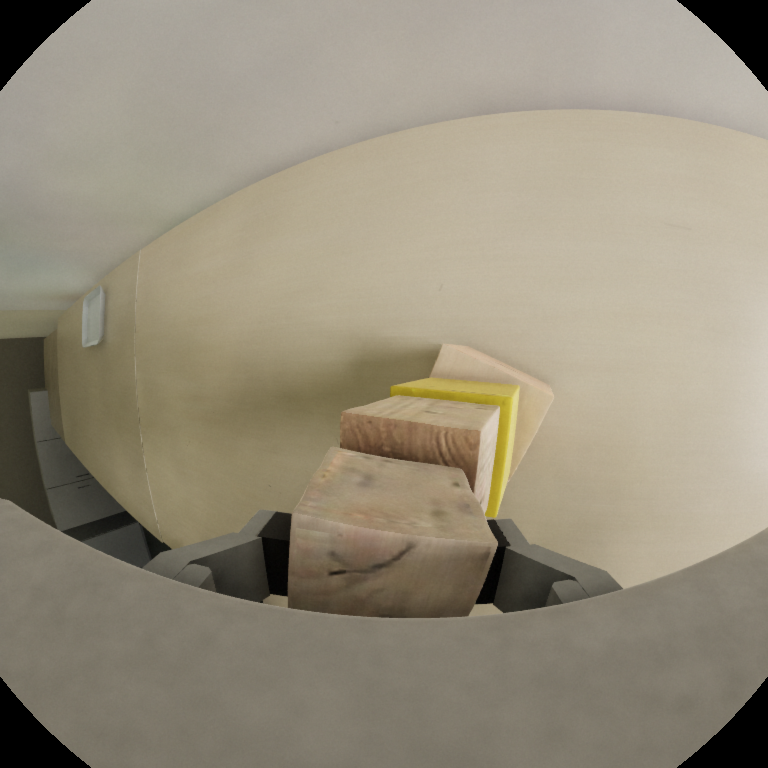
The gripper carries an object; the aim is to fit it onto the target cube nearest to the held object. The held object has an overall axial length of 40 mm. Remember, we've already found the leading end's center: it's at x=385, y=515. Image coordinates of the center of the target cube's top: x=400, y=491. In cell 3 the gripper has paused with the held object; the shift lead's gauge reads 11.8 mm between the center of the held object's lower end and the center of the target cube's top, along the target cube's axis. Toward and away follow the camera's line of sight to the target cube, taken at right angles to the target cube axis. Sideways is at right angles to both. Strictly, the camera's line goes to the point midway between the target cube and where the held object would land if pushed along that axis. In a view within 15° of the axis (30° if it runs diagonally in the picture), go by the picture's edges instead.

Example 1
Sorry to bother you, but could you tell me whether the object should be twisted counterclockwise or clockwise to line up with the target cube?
Counterclockwise
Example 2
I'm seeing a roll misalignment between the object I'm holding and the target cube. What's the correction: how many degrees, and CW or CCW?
8° CCW
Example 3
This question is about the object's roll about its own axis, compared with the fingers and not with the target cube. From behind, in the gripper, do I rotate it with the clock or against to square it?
against
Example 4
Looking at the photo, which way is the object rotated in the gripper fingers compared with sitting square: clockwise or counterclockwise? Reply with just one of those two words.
clockwise
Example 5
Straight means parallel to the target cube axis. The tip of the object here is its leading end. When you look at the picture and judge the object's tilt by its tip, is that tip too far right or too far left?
The tip is too far left.
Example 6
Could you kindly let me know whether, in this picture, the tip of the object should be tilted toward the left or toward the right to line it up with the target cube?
The tip should be tilted toward the right.
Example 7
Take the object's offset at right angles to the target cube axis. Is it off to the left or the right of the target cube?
right
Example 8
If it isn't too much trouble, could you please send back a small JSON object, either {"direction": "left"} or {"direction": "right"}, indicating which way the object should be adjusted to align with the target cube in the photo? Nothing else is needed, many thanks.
{"direction": "left"}
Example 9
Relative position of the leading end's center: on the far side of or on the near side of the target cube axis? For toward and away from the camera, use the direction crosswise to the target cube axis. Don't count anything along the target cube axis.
Far side
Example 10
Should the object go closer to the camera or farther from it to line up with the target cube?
Closer
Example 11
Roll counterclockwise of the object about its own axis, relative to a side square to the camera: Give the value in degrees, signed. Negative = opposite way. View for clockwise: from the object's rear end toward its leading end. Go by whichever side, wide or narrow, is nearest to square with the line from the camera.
-7
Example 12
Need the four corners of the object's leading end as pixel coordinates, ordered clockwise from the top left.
x=330, y=445, x=462, y=467, x=433, y=570, x=317, y=552
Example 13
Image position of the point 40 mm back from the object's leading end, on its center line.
x=380, y=606
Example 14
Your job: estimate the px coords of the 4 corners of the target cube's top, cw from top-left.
x=339, y=410, x=482, y=429, x=462, y=567, x=339, y=532
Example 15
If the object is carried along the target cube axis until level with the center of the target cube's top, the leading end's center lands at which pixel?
x=400, y=501
